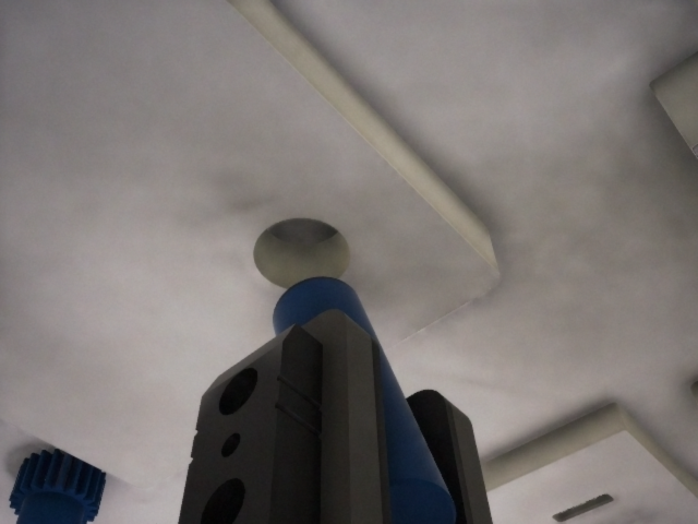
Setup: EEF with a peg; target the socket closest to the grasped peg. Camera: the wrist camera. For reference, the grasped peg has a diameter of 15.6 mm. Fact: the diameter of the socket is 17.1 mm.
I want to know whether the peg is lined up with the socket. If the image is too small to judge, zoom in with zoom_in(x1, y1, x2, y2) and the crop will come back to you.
zoom_in(200, 140, 450, 390)
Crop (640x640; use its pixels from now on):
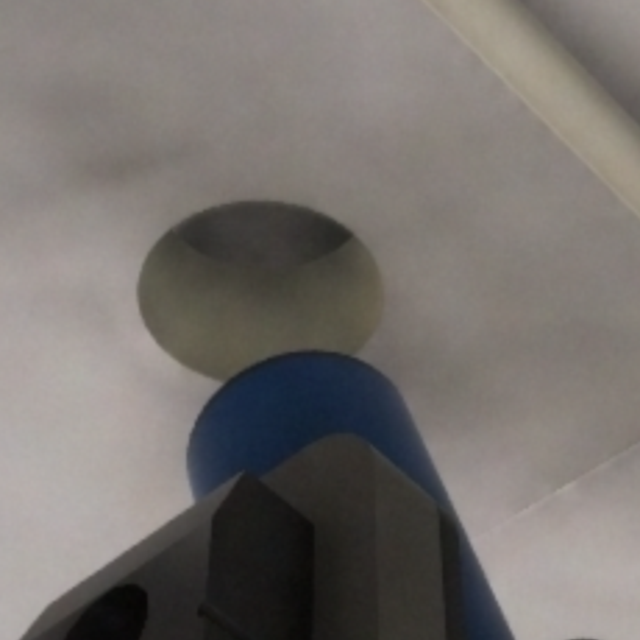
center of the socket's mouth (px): (260, 298)
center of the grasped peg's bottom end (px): (300, 448)
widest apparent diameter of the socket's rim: 244 px
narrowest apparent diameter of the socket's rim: 184 px
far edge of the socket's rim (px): (260, 387)
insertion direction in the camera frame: [-0.03, -0.66, 0.75]
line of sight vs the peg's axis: 33°
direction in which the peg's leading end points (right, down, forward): [-0.22, -0.46, 0.86]
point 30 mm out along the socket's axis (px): (250, 633)
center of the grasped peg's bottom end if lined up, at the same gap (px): (257, 408)
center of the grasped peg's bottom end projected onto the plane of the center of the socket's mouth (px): (300, 338)

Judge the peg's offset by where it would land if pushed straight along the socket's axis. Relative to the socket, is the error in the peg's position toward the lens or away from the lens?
Away from the lens

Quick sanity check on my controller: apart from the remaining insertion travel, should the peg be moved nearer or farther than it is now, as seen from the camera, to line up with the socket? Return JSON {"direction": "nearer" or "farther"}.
{"direction": "nearer"}

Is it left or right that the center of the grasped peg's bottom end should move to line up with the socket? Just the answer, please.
left

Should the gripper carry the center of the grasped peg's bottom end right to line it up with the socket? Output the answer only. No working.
no

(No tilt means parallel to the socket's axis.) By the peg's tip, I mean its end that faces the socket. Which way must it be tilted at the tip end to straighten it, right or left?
right

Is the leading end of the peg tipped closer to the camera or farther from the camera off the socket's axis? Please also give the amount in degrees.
farther, 14°

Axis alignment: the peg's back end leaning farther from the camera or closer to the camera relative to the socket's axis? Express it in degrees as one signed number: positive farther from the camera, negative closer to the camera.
-14
